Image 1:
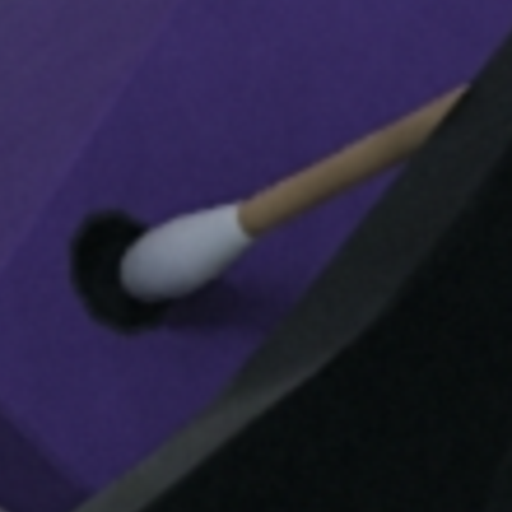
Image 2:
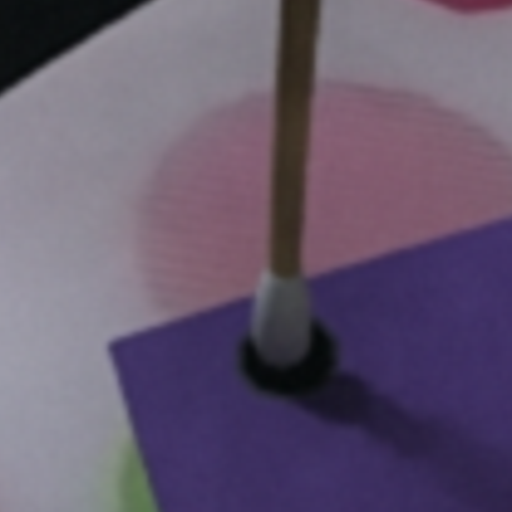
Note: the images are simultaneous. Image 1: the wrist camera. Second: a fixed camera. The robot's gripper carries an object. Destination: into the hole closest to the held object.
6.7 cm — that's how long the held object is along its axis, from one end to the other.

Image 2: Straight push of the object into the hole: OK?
Not yet. Tilt the object's tail end 7 degrees left and 3 degrees toward the camera, pivoting on its leading end. Then guide it straight in.
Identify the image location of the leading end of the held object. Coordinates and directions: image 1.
x=128, y=283
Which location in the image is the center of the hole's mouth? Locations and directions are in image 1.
x=121, y=272
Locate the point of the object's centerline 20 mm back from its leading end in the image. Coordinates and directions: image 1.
x=388, y=148
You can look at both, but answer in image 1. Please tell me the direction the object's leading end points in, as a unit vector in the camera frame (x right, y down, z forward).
[-0.81, 0.42, 0.42]
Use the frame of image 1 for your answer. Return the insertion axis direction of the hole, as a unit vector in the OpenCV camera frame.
[-0.80, 0.32, 0.51]
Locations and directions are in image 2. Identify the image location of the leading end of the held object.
x=281, y=359
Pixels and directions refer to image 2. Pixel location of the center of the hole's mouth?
x=287, y=355
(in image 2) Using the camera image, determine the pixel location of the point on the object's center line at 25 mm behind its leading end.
x=294, y=75
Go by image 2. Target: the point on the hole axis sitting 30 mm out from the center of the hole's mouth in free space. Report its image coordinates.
x=240, y=21
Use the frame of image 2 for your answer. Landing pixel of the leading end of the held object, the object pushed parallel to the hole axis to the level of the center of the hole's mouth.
x=282, y=363
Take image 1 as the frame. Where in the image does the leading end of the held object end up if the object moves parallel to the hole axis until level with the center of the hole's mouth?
x=122, y=285
